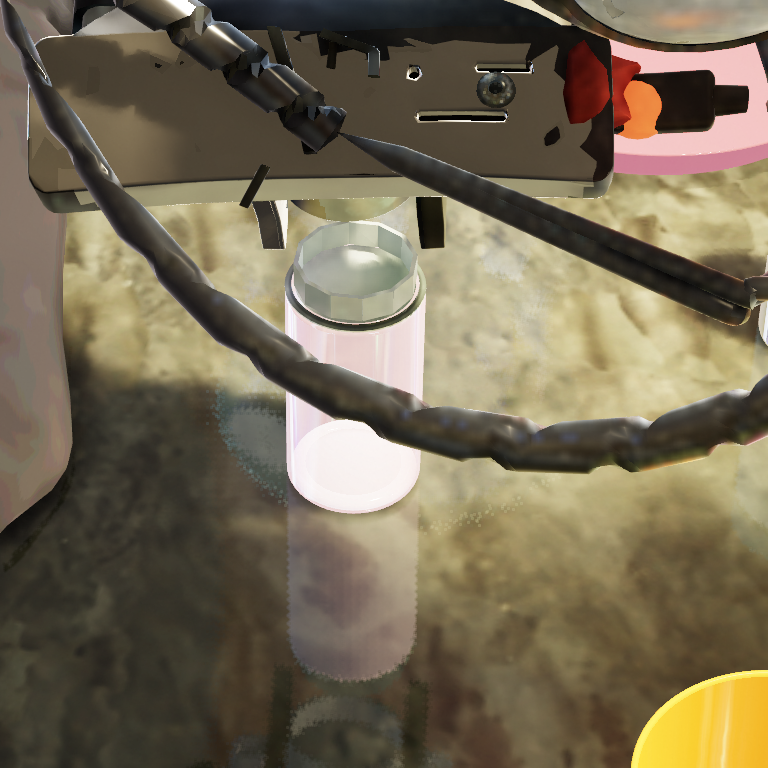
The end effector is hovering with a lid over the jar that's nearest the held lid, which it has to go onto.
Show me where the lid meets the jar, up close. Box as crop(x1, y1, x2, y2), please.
crop(180, 80, 520, 420)
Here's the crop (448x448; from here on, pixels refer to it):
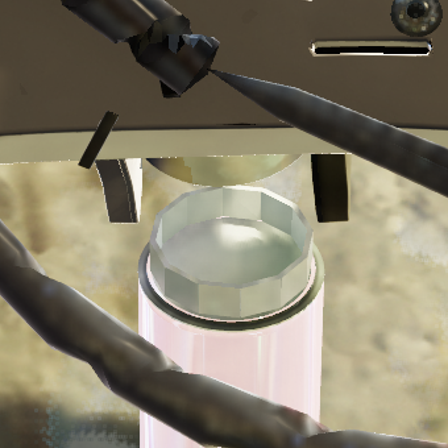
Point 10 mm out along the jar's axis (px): (231, 201)
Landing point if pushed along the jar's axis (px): (225, 240)
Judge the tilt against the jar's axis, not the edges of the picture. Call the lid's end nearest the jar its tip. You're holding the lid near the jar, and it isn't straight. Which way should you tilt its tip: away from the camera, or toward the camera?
toward
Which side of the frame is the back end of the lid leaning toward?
Left
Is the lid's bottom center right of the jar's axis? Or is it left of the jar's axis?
Left
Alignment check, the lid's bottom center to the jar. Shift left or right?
Right
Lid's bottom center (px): (226, 113)
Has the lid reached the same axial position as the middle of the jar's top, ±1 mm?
No
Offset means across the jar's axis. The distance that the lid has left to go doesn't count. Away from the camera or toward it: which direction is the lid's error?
Toward the camera.
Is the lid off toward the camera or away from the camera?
toward the camera
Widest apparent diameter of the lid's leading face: 195 px
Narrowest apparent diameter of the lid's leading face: 144 px
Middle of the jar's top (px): (231, 235)
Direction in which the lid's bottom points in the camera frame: [0.07, 0.61, 0.79]
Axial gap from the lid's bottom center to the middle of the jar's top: 36.6 mm
